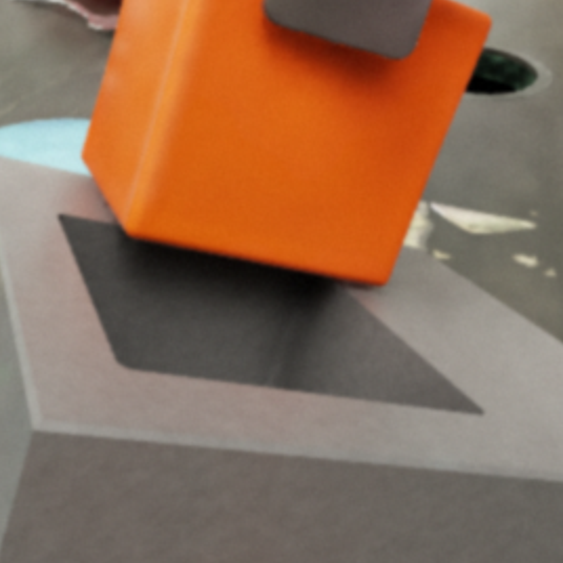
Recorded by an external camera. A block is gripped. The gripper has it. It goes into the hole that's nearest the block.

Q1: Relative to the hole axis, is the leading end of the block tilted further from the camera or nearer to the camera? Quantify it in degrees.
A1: 1 deg nearer
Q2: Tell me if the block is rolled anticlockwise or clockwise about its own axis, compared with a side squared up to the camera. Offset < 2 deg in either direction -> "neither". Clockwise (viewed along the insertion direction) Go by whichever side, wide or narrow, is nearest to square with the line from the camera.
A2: anticlockwise
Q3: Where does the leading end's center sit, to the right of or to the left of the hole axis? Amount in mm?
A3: 8.0 mm left
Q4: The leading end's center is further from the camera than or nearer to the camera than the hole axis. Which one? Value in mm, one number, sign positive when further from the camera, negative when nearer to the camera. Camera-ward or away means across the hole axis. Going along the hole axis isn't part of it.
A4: 37.5
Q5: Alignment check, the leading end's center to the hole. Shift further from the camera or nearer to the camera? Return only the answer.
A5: nearer
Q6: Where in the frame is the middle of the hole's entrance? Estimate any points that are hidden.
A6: (245, 302)
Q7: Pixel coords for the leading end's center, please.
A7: (218, 219)
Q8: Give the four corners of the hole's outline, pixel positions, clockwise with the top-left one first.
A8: (53, 211), (317, 264), (490, 416), (119, 368)
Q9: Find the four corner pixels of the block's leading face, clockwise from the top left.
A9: (76, 159), (280, 206), (388, 291), (124, 239)
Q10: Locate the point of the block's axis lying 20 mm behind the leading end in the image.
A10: (252, 112)
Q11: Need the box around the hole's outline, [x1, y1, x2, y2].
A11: [53, 211, 490, 416]
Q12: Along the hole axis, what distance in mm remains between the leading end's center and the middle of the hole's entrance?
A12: 0.7 mm
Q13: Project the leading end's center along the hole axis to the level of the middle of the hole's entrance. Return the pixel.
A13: (217, 222)
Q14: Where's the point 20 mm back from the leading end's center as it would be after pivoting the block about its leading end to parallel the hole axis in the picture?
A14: (253, 112)
